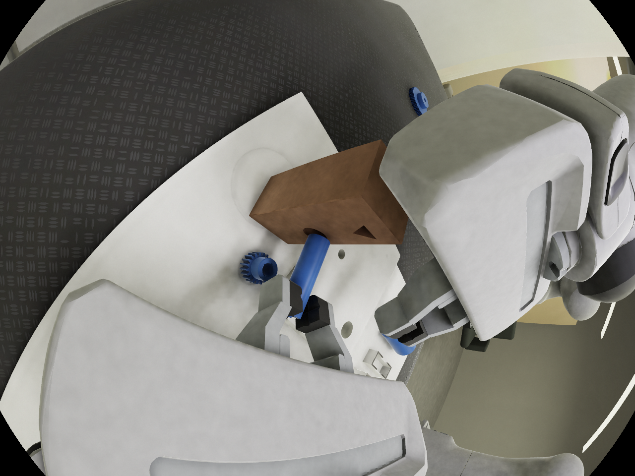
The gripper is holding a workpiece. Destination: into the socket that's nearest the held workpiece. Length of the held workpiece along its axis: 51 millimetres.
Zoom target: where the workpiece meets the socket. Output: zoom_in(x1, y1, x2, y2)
zoom_in(280, 210, 380, 310)
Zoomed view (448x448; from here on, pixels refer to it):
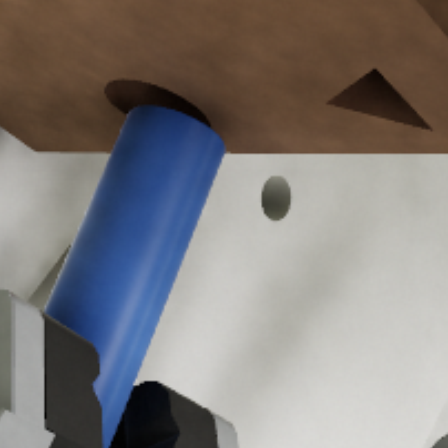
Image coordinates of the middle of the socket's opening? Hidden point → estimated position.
(157, 109)
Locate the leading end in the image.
(178, 128)
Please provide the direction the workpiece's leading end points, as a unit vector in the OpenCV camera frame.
[0.36, -0.86, 0.37]
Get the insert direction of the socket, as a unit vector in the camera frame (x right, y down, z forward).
[0.36, -0.86, 0.36]
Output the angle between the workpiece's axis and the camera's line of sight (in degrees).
68°
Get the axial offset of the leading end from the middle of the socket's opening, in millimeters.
2 mm
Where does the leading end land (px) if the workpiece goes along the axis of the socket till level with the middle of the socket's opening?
(182, 117)
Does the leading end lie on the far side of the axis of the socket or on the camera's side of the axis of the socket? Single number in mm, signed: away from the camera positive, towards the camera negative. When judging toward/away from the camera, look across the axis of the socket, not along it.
-1
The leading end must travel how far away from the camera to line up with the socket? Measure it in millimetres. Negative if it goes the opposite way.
1
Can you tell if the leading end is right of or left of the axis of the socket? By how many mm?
Right, 4 mm
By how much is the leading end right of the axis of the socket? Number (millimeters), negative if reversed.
4
